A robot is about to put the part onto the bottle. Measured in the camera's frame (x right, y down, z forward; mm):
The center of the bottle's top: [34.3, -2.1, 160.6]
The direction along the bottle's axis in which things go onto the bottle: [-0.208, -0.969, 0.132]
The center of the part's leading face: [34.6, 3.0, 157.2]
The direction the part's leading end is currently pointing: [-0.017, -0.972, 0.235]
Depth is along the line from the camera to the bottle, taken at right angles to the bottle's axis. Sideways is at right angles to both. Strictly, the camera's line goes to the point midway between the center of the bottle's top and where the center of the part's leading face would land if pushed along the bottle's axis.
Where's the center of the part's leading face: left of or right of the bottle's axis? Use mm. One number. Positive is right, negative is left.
0
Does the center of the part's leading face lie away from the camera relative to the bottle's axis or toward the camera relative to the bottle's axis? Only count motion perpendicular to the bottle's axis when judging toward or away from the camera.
toward
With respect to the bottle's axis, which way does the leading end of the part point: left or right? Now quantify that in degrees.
9° right
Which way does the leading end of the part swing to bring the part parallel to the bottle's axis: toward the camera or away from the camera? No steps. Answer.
toward
